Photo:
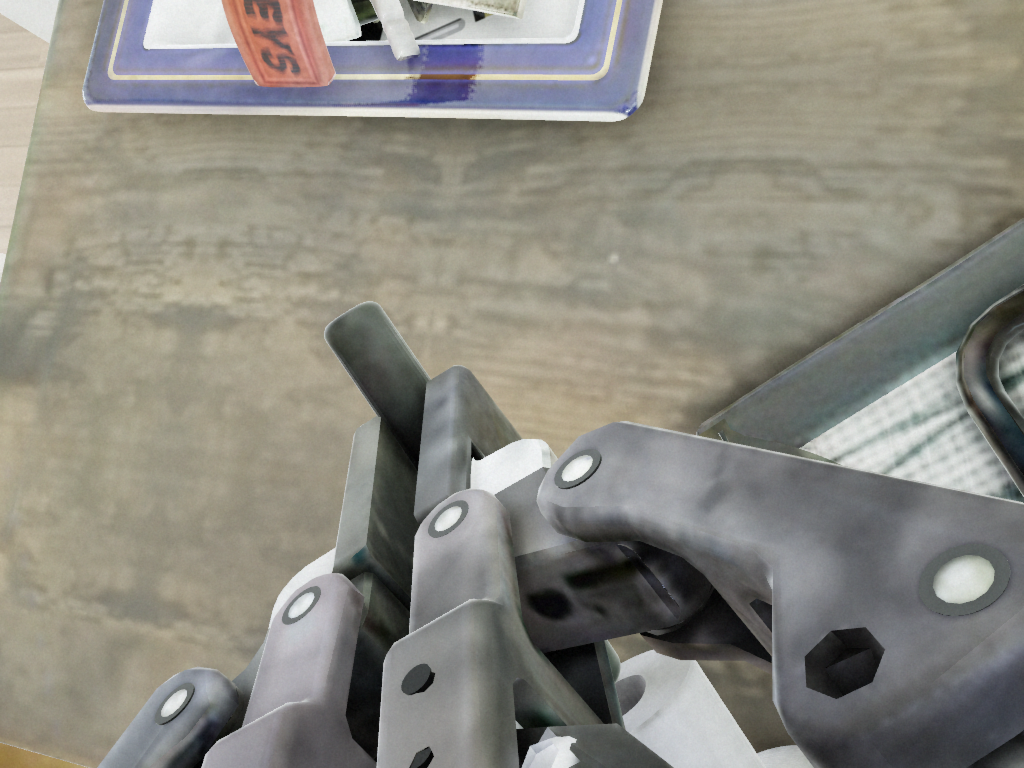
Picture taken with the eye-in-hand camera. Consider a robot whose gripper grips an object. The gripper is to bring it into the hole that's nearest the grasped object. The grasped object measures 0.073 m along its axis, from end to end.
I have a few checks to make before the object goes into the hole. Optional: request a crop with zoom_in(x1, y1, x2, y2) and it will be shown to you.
zoom_in(560, 628, 700, 768)
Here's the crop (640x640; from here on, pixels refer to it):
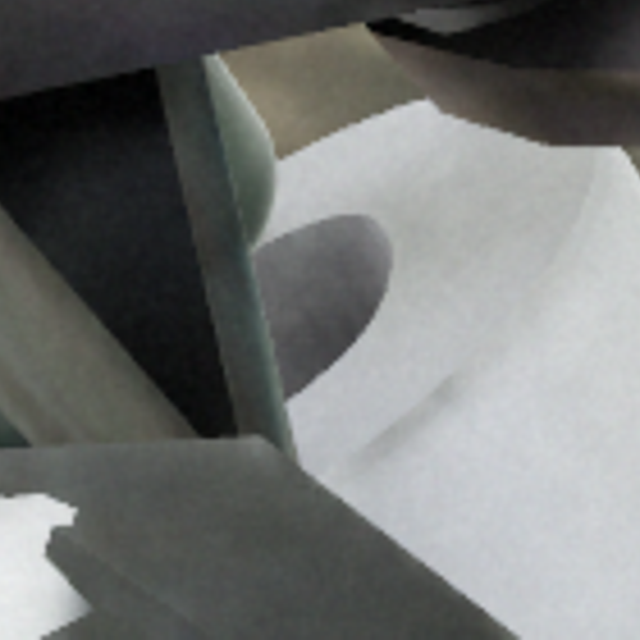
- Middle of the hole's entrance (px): (254, 332)
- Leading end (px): (181, 264)
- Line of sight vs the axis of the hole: 70 degrees
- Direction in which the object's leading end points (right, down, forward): [0.56, 0.83, 0.05]
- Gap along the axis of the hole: 3 mm
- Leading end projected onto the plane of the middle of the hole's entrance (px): (221, 325)
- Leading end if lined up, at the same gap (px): (213, 270)
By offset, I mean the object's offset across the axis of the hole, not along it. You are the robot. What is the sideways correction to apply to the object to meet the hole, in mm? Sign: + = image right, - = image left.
+1 mm
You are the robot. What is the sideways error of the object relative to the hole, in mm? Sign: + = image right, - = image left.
-1 mm
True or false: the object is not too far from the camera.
False
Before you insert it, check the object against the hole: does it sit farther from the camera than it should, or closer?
Farther
